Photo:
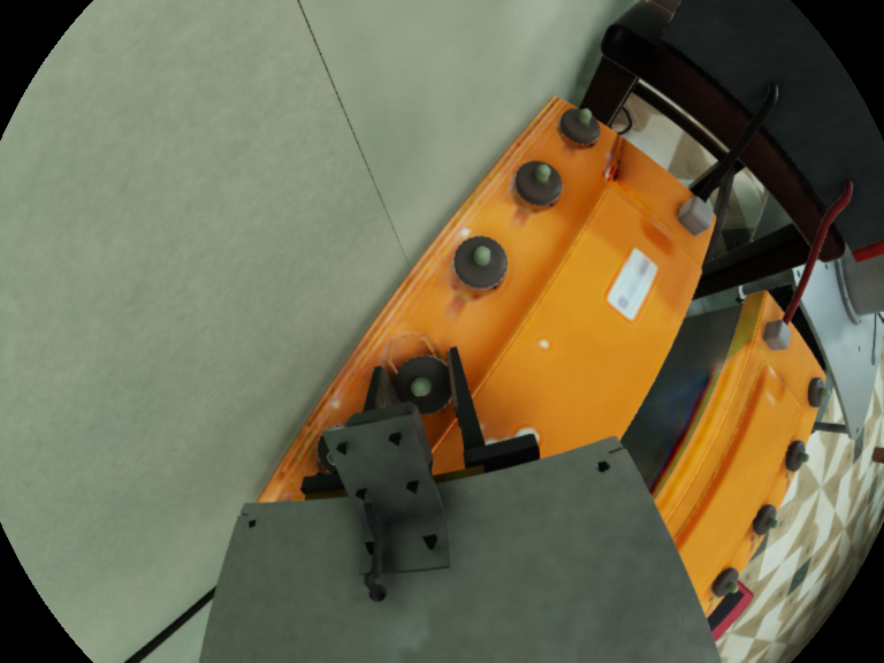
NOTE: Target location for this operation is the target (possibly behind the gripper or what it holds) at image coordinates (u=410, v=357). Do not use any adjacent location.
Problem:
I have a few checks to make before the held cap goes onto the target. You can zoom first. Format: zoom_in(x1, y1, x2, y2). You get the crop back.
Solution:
zoom_in(330, 290, 500, 460)
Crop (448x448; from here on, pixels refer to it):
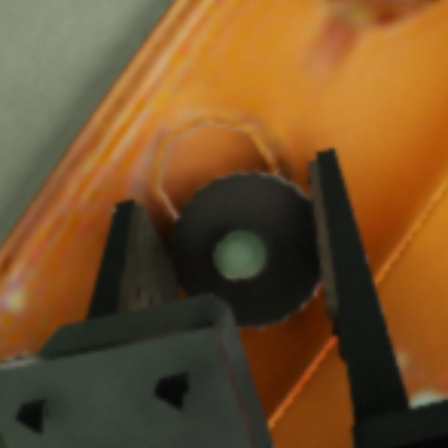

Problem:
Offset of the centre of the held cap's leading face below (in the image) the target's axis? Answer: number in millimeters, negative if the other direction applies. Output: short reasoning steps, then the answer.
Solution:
Leading end at (252, 248), target at (212, 177)
Gap along the axis ≈ 3.7 mm
Pushed straight on, it lands at (254, 247)
Its miss has a component of 69.3 px down in the image
Scale that way ≈ 4.25 px/mm
Offset = 69.3 / 4.25 = 16.3 mm
Answer: +16.3

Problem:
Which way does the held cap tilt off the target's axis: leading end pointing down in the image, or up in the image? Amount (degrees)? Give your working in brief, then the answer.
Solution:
Leading end at (252, 248)
20 mm back along its center line: (238, 256)
If it were straight, that would be at (245, 253)
The difference has a component of 3.2 px down in the image
At about 4.78 px/mm, that's 3.2 / 4.78 = 0.7 mm
Its back end leans asin(0.7 / 20) = 2° that way, so its leading end points up in the image
Answer: Up, 2 degrees

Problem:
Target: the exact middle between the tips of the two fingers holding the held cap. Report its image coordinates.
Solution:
(240, 224)

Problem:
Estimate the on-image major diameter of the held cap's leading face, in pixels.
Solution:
156 px

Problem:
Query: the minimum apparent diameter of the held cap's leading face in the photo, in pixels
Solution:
152 px

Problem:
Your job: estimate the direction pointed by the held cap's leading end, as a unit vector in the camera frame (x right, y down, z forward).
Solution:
[0.10, 0.07, 0.99]

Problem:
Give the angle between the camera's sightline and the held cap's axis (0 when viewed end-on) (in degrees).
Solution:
10 degrees

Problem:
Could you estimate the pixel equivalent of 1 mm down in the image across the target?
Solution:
4.2

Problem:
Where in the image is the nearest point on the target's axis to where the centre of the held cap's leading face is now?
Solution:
(210, 177)

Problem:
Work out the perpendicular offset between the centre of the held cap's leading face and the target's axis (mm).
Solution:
19.0 mm
